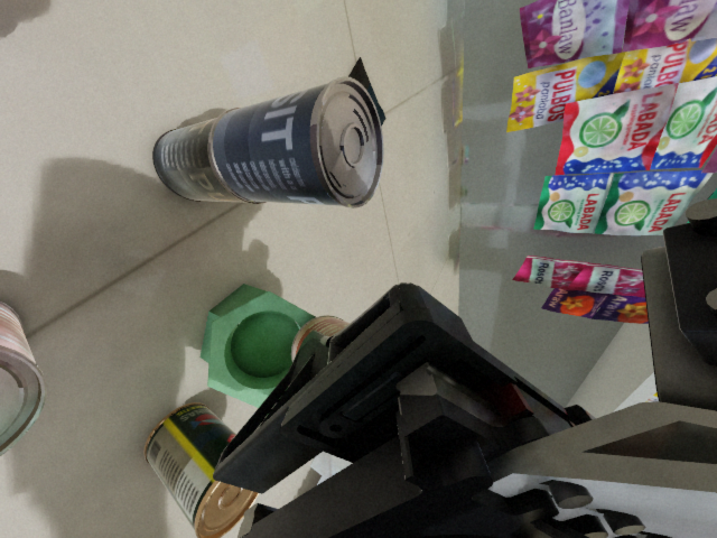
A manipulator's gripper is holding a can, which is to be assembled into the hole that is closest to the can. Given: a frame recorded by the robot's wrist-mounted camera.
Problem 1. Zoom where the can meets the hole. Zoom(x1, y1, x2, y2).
zoom(160, 220, 470, 530)
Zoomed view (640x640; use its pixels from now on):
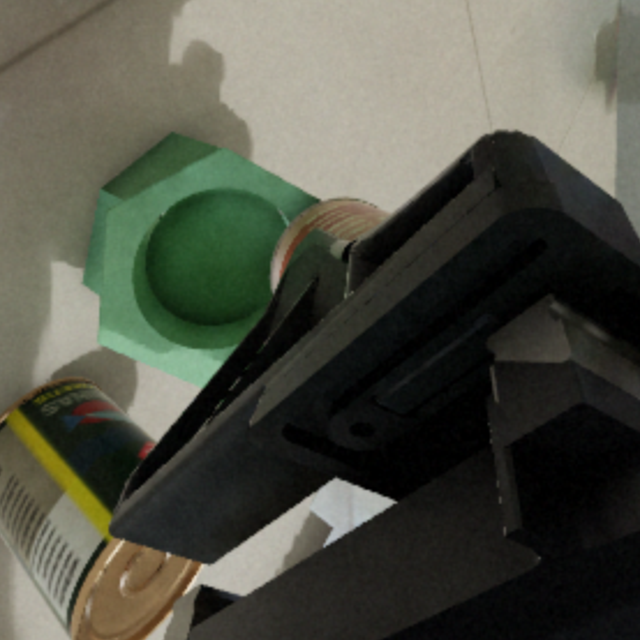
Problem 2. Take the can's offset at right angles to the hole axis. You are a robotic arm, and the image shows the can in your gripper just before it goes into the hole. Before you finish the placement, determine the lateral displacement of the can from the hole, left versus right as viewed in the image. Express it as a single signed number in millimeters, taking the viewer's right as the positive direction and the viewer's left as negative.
+44.0 mm
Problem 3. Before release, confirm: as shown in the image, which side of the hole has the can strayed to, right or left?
Right
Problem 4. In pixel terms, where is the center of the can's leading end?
(340, 266)
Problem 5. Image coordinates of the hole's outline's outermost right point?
(299, 262)
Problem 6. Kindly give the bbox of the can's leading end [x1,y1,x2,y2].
[270, 197, 402, 337]
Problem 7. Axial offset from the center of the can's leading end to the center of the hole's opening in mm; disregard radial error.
Unclear from nearly end-on: roughly 0 to 12 mm. A side view would help.
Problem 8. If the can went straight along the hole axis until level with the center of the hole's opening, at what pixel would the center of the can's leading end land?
(337, 264)
